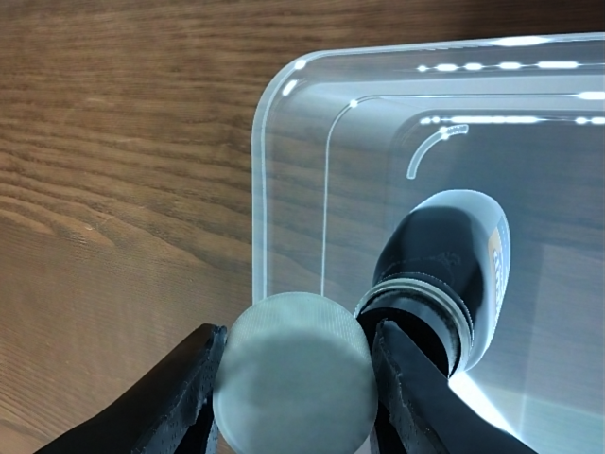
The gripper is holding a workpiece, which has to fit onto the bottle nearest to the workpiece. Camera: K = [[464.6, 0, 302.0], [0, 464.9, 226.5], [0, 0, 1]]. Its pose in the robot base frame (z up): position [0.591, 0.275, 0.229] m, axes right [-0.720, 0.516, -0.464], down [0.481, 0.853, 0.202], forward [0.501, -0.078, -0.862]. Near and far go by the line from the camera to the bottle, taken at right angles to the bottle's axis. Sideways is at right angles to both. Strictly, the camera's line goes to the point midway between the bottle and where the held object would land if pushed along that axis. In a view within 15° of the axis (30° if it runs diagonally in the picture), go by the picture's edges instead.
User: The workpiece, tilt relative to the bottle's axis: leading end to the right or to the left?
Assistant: Left

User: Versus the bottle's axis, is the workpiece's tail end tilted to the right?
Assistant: Yes

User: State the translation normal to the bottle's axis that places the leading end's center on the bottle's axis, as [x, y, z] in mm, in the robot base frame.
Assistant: [-9.0, 12.7, 0.0]

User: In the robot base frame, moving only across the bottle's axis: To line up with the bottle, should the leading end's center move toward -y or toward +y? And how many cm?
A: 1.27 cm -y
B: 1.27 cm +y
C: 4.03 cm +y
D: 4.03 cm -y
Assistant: B

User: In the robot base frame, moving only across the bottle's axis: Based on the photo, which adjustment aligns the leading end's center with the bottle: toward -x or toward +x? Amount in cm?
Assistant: 0.90 cm -x

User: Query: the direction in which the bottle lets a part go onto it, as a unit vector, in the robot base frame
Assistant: [0.00, 0.00, -1.00]

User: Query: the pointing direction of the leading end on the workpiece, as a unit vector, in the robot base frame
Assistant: [0.37, -0.27, -0.89]
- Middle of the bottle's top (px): (392, 359)
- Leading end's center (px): (296, 360)
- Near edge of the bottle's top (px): (425, 323)
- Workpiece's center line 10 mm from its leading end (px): (295, 388)
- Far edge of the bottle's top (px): (362, 392)
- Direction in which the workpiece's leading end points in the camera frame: [0.00, -0.23, 0.97]
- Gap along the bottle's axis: 1.80 cm
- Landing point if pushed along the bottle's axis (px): (333, 325)
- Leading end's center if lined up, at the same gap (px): (364, 402)
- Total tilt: 27 degrees
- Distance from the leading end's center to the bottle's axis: 1.56 cm
